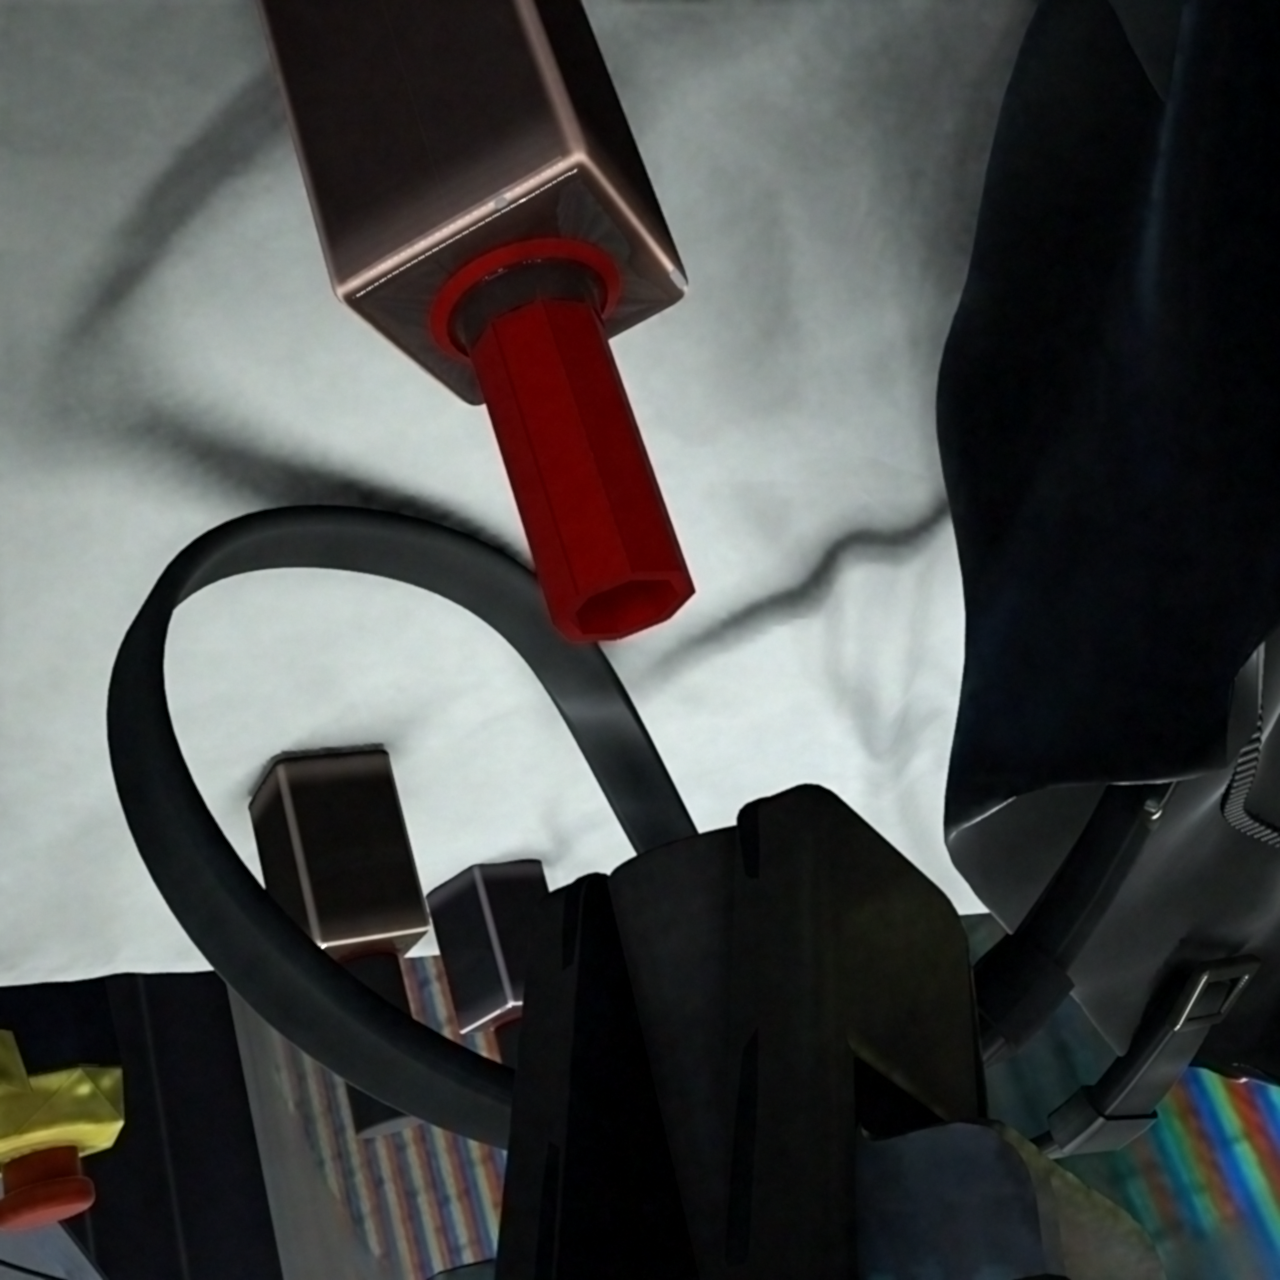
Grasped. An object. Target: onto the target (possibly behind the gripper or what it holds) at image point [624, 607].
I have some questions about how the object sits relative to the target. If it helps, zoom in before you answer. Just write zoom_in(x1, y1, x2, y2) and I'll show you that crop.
zoom_in(480, 420, 1020, 960)
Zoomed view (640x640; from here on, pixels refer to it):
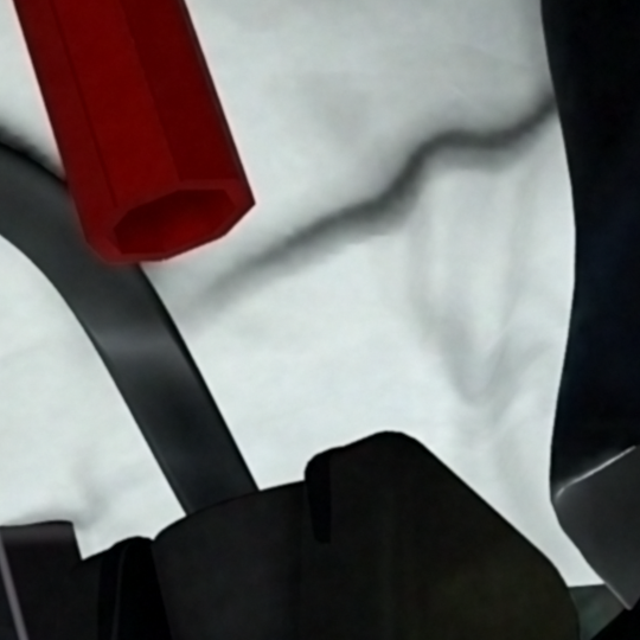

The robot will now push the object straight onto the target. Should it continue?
Not yet. Tilt the object's back end 4° right and 4° towards the camera, pivoting on its leading end. Then push it straight on.
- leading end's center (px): (273, 512)
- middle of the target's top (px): (171, 222)
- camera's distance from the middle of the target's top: 13.1 cm
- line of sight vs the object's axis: 79°
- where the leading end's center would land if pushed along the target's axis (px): (175, 217)
